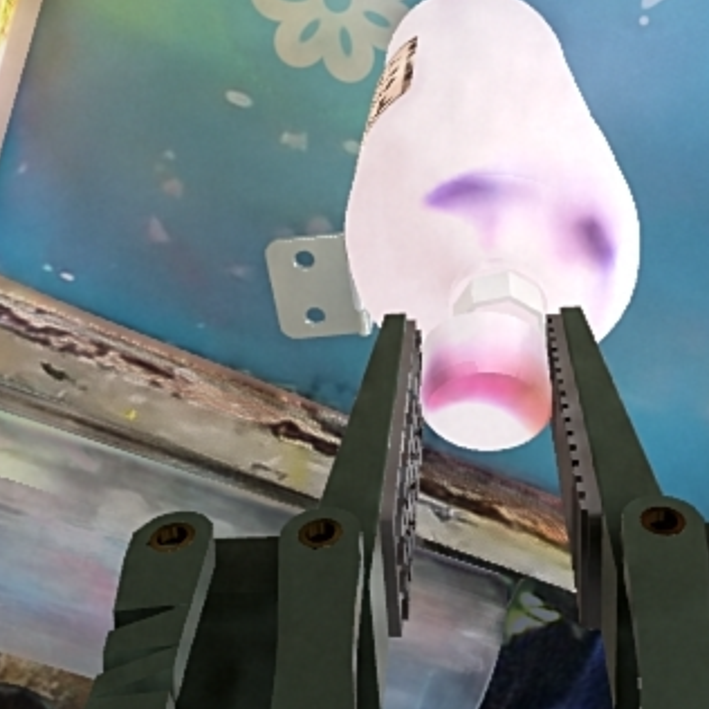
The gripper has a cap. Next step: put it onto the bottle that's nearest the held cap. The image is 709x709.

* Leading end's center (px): [484, 356]

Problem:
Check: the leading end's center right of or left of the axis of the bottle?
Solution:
Left

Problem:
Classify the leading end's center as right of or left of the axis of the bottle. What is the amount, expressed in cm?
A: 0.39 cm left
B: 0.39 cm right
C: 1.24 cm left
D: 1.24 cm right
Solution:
A

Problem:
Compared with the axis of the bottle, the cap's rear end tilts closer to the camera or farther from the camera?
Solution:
Farther

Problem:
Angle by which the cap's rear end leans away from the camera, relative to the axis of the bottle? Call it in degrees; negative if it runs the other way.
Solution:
13.6
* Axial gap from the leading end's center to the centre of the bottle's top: 1.23 cm
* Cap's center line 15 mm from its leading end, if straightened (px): [486, 396]
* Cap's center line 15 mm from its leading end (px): [486, 410]
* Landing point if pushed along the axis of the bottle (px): [483, 327]

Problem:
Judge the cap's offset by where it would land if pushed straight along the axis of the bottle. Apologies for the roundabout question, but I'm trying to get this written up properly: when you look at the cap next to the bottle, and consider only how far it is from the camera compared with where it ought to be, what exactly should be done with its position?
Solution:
Move it farther from the camera
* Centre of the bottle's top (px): [501, 338]
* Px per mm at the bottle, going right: 4.4
